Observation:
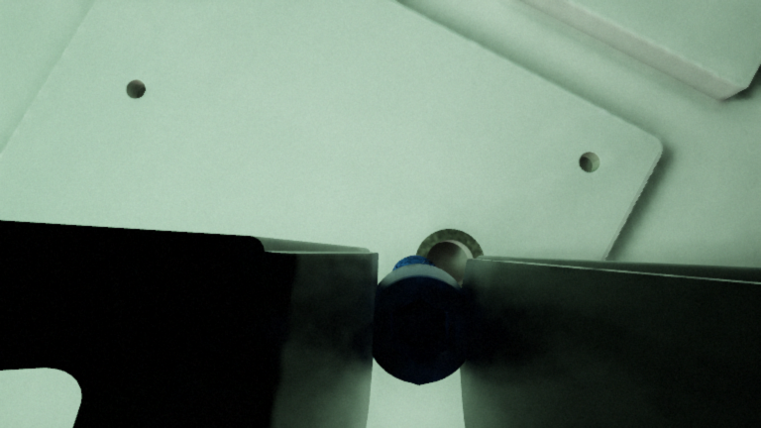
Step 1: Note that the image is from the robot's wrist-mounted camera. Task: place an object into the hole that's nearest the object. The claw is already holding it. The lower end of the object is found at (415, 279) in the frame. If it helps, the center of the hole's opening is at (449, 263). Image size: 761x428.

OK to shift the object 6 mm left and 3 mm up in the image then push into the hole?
Not yet. That move goes the wrong way. Tilt the object's back end 10° up in the image, pivoting on its leading end. Shift the object 6 mm right and 3 mm up in the image. Then guide it straight in.
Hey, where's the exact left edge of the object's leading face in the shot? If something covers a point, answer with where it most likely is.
(390, 279)
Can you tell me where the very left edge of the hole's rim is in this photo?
(425, 263)
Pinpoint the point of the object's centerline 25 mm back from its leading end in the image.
(417, 321)
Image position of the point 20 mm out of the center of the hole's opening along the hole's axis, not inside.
(460, 263)
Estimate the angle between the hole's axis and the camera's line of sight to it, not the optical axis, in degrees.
4°
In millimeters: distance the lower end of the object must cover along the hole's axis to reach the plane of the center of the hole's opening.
Hard to tell when looking along the axis: roughly 5 to 16 mm. A side view would settle it.
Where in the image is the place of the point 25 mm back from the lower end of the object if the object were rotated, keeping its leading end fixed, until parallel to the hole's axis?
(417, 284)
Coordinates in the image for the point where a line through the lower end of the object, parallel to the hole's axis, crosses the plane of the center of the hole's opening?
(414, 277)
